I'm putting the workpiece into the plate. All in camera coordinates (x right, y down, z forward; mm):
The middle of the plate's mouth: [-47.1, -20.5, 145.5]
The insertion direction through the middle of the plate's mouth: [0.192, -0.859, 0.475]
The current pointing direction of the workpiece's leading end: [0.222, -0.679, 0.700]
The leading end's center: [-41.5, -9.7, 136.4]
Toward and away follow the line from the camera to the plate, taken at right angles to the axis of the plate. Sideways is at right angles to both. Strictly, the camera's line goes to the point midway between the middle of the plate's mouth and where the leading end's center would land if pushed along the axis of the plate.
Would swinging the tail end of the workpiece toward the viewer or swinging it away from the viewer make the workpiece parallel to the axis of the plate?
away

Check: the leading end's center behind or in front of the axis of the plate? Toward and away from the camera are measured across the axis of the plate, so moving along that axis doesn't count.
in front

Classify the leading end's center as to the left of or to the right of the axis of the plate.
right

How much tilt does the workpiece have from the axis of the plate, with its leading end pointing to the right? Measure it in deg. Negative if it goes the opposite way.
9.4
